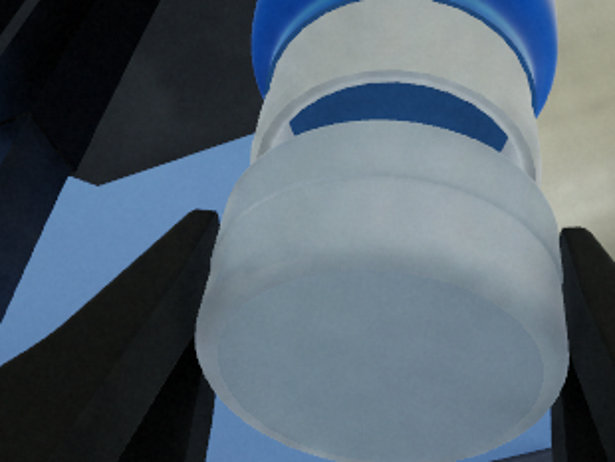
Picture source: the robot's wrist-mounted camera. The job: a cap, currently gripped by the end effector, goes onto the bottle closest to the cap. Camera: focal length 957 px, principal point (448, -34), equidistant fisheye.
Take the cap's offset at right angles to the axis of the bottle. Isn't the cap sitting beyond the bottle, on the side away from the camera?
Yes
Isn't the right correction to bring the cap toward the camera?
Yes
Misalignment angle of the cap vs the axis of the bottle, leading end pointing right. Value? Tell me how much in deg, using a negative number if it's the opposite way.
0.6
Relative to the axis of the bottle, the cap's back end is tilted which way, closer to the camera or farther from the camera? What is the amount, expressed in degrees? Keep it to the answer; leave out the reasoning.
1.0° farther
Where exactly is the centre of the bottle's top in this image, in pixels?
(394, 185)
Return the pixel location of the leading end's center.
(390, 247)
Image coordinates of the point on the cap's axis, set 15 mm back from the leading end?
(382, 342)
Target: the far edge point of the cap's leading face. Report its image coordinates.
(383, 350)
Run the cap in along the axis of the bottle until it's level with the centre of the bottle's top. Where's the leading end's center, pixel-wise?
(391, 232)
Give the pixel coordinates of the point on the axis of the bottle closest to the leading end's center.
(393, 201)
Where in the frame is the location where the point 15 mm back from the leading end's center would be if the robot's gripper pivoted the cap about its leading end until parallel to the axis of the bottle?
(383, 341)
